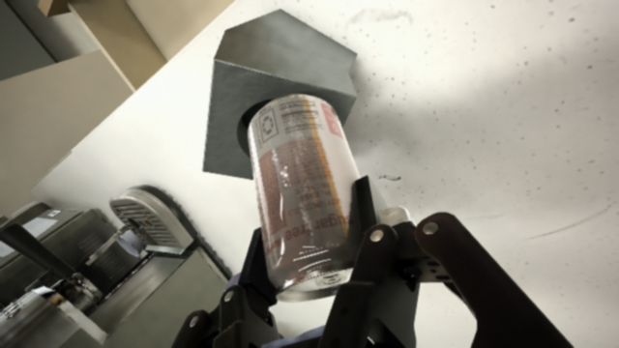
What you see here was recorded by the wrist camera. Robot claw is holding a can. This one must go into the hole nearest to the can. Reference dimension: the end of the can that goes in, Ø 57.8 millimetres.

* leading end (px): (291, 120)
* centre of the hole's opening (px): (279, 136)
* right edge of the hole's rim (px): (321, 136)
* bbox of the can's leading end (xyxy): [254, 92, 326, 144]
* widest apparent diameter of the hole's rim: 84 px
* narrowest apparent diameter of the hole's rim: 69 px
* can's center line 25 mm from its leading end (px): (298, 151)
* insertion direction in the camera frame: [-0.07, -0.68, 0.73]
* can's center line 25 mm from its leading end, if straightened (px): (292, 144)
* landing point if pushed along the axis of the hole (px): (290, 114)
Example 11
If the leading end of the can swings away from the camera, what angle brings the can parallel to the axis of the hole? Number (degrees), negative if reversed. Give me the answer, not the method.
14.2
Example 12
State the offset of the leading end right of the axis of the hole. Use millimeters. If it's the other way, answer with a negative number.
8.1
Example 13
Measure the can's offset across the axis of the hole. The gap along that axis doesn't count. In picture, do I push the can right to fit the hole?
No
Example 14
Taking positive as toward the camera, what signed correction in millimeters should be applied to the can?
-17.5 mm
